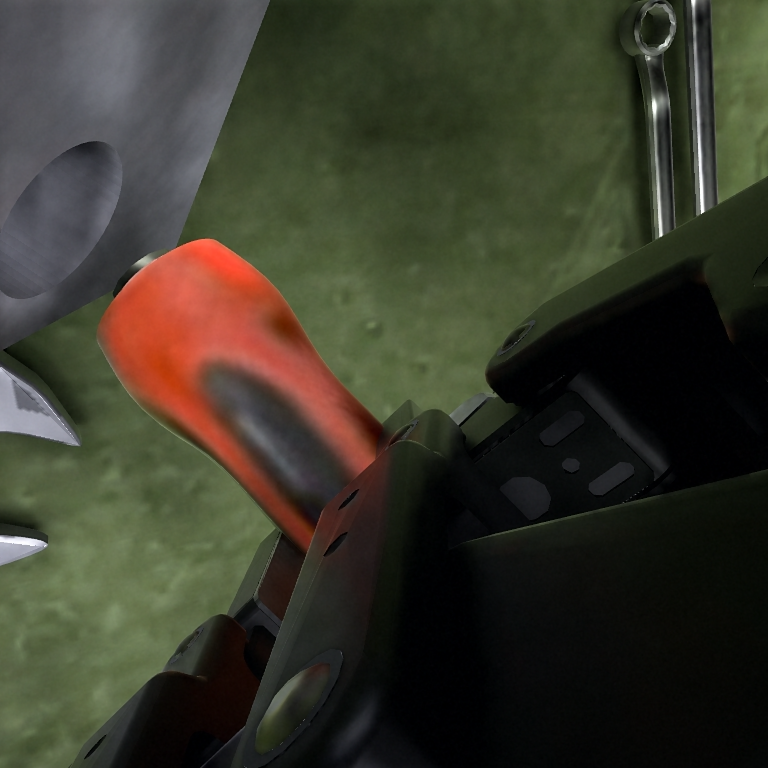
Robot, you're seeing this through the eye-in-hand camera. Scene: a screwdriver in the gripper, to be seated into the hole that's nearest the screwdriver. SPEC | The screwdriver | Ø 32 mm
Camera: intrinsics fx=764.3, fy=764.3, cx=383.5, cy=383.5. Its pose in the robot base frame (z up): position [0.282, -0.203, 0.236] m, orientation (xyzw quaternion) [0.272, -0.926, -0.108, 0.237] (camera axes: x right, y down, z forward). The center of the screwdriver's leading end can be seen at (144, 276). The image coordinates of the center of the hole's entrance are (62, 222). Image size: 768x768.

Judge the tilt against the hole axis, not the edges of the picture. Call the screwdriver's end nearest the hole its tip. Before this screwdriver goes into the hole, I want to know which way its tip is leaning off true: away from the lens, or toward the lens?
Away from the lens

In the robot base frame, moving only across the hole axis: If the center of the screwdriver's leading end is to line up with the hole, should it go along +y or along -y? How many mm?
+y, 0.1 mm

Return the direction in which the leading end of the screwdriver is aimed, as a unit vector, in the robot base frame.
[0.79, -0.22, -0.58]

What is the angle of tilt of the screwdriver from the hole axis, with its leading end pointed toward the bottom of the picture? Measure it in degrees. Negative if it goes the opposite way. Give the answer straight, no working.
-13.5

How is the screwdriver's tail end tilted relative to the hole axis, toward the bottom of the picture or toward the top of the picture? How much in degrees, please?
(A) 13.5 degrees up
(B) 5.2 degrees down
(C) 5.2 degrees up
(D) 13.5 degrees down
D

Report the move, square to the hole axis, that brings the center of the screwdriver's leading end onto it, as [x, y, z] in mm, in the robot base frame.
[-0.2, 0.1, -0.3]

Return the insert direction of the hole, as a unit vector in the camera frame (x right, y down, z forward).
[-0.84, -0.55, 0.02]

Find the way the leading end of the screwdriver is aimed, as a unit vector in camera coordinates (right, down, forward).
[-0.68, -0.72, 0.09]

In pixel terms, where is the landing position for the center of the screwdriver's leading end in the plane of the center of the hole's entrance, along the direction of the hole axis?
(62, 221)
